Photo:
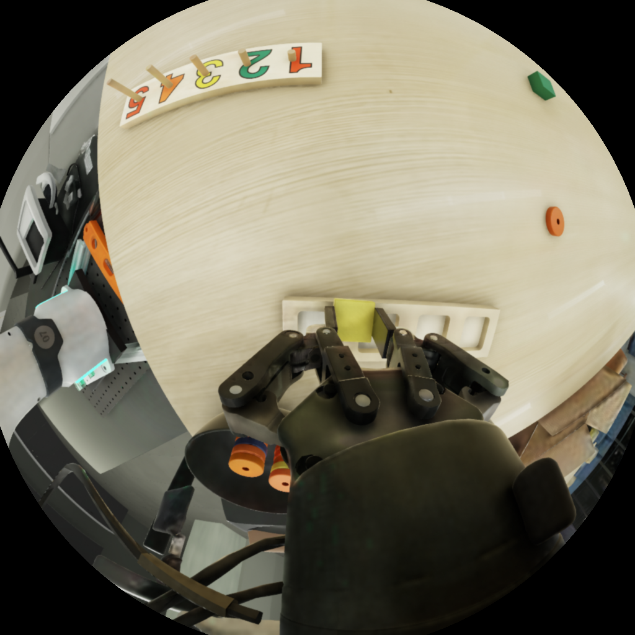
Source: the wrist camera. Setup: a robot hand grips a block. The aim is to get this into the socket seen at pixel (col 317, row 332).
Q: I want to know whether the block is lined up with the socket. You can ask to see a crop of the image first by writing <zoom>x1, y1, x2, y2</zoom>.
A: <zoom>270, 240, 430, 400</zoom>
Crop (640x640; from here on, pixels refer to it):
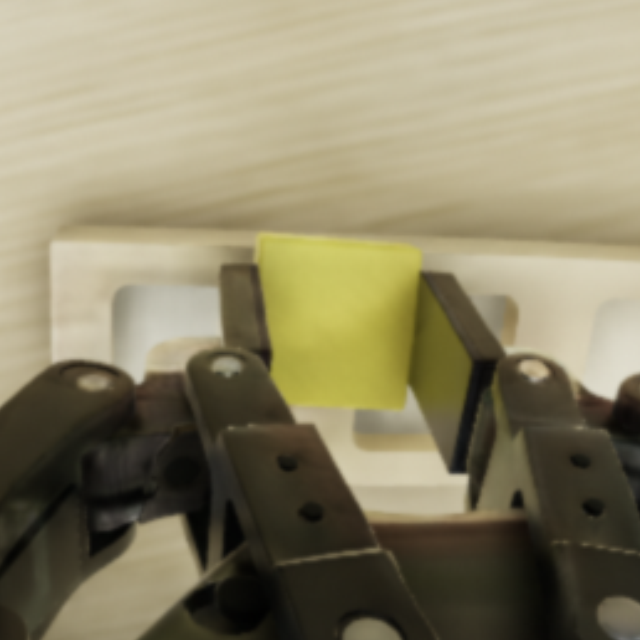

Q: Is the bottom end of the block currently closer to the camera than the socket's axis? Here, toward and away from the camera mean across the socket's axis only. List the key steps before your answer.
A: Leading end at (326, 316), socket at (192, 370)
Gap along the axis ≈ 7.0 mm
Pushed straight in, it lands at (321, 305)
Its miss has a component of 40.0 px closer to the camera
Scale that way ≈ 4.59 px/mm
Offset = 40.0 / 4.59 = 8.7 mm
Answer: Yes

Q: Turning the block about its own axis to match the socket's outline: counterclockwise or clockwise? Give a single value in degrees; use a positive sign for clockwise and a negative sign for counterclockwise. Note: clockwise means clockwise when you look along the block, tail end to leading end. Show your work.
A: Across its leading end, its midline runs from (318, 393) to (333, 237)
Matched to the socket, that would run from (321, 393) to (330, 236)
So it's rolled about 2° clockwise
Answer: -2
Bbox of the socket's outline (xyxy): [110, 283, 279, 450]
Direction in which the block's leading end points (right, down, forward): [-0.02, -0.17, 0.98]
